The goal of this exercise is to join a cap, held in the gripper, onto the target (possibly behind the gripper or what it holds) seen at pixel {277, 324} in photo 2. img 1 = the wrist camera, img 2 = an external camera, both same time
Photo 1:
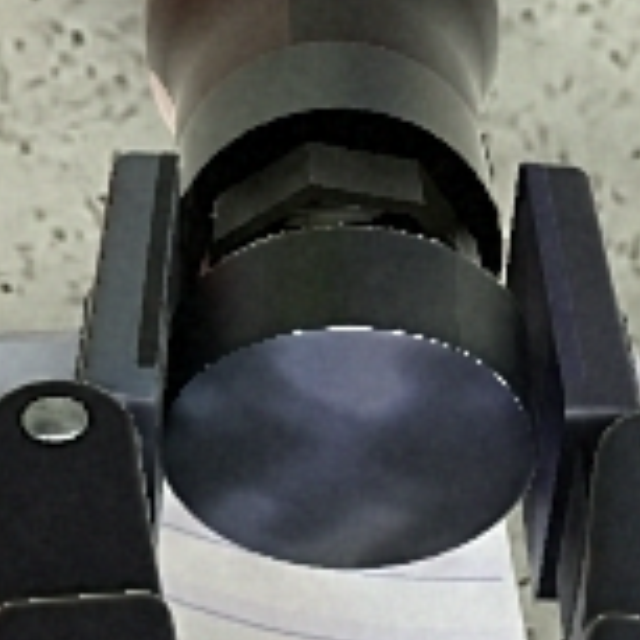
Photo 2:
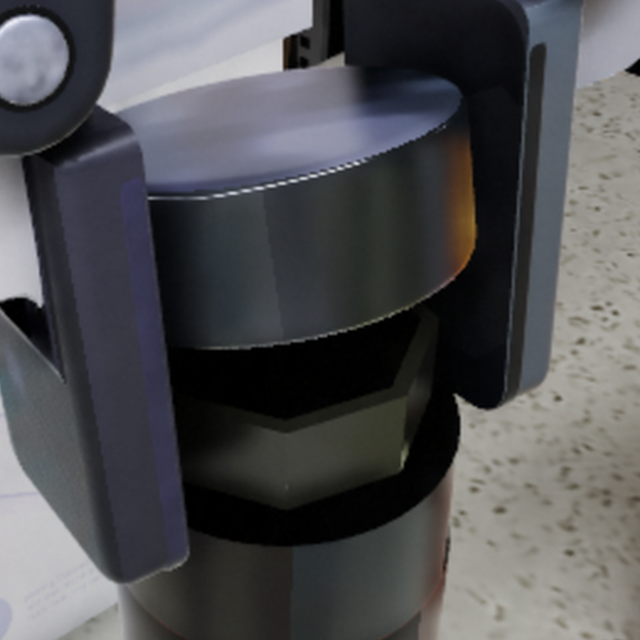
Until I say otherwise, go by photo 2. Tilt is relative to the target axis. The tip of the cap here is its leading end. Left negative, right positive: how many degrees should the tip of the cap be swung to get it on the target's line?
-7°
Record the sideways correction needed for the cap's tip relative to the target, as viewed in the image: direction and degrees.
Left, 7°
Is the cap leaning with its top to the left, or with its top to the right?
Top to the left
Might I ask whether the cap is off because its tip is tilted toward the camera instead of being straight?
Yes
